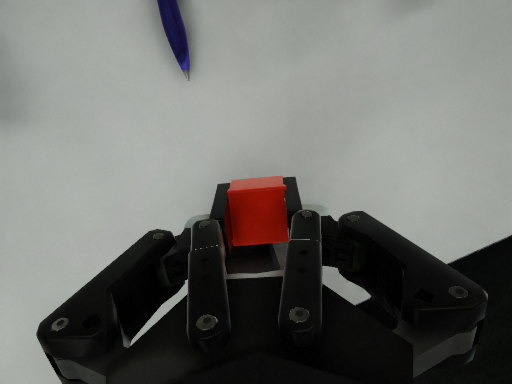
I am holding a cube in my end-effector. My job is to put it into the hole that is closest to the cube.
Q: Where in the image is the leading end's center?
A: (262, 235)
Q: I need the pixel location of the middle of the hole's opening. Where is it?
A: (244, 254)
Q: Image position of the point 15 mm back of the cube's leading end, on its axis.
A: (259, 208)
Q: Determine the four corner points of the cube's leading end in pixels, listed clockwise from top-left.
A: (236, 228), (287, 224), (291, 242), (232, 247)
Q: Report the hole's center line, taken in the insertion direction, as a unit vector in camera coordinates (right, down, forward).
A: [0.09, 0.84, 0.53]
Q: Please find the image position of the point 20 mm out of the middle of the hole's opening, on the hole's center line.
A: (240, 227)
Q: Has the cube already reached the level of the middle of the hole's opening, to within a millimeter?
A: no
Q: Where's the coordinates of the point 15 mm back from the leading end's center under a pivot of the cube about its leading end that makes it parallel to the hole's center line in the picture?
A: (259, 212)
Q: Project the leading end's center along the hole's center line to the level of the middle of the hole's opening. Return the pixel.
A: (264, 261)
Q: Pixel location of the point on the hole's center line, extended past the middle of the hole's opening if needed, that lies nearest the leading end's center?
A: (240, 229)
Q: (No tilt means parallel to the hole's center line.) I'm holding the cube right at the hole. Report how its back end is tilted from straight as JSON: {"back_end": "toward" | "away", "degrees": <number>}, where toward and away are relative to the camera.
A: {"back_end": "away", "degrees": 19}
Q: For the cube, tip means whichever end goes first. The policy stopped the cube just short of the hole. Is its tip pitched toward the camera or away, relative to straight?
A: Its tip is pitched toward the camera.
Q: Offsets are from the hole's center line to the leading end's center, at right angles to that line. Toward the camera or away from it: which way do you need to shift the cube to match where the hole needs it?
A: Away
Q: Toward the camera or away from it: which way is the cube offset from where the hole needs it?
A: Toward
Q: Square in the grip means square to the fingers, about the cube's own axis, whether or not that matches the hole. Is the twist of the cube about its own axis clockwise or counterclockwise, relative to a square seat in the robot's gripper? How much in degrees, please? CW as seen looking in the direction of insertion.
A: 1° counterclockwise
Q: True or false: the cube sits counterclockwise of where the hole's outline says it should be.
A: False.
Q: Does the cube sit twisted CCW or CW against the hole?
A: It sits twisted 10° CW.
